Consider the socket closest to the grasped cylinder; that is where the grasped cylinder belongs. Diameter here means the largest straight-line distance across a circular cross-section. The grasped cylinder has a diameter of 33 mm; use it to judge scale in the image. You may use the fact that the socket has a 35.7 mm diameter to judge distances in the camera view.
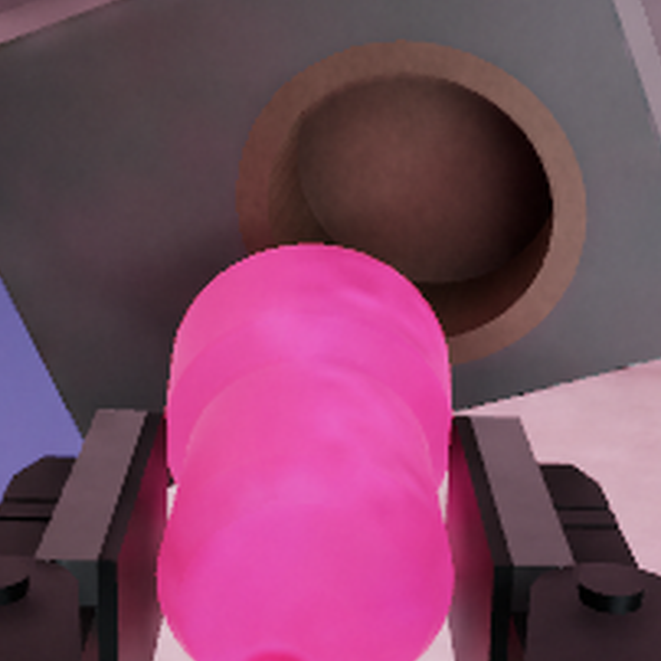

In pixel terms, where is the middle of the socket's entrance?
(407, 211)
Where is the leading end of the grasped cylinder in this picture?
(310, 361)
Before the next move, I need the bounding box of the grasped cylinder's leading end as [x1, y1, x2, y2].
[176, 239, 444, 475]
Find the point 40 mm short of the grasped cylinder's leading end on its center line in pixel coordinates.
(305, 559)
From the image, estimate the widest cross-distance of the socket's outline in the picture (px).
289 px
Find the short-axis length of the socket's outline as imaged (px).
262 px
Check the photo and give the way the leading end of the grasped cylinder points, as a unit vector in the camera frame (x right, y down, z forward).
[-0.01, -0.42, 0.91]
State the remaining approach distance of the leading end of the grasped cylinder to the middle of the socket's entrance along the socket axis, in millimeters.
13.3 mm
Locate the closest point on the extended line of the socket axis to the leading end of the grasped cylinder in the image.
(391, 255)
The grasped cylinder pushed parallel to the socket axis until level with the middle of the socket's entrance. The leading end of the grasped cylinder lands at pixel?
(331, 313)
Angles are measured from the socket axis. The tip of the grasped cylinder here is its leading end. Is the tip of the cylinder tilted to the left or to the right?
The tip is tilted to the left.
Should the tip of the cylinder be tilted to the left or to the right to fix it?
The tip should be tilted to the right.
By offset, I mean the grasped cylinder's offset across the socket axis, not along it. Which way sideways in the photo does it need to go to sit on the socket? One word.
right
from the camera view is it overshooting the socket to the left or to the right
to the left
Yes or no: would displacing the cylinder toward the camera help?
Yes
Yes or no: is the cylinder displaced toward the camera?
No
